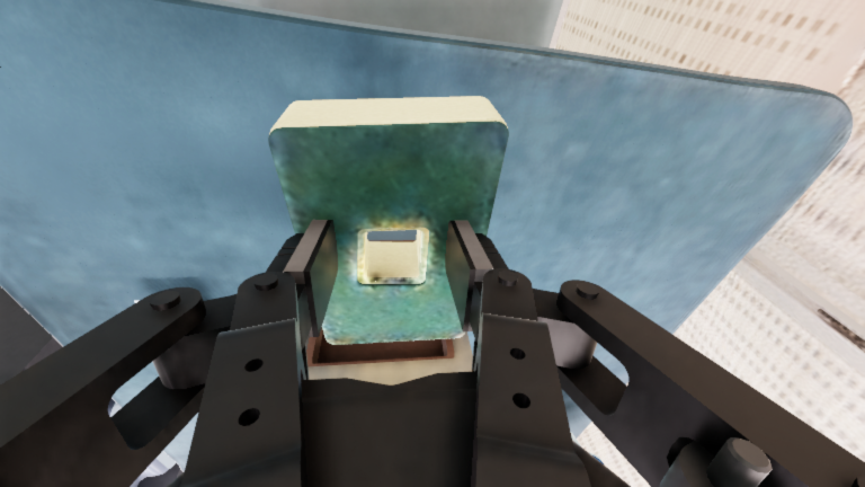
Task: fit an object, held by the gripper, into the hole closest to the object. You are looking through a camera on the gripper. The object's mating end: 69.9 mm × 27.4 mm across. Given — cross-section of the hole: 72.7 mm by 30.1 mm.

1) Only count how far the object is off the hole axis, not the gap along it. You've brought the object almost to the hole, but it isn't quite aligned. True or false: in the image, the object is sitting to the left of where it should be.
False
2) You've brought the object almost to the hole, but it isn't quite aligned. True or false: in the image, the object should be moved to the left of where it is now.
True
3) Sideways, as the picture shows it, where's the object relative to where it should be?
Too far right
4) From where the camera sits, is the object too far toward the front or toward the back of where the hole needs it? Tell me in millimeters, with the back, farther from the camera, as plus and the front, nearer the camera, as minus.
-3.0 mm
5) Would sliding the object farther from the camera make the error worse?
No
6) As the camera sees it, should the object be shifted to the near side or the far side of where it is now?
the far side
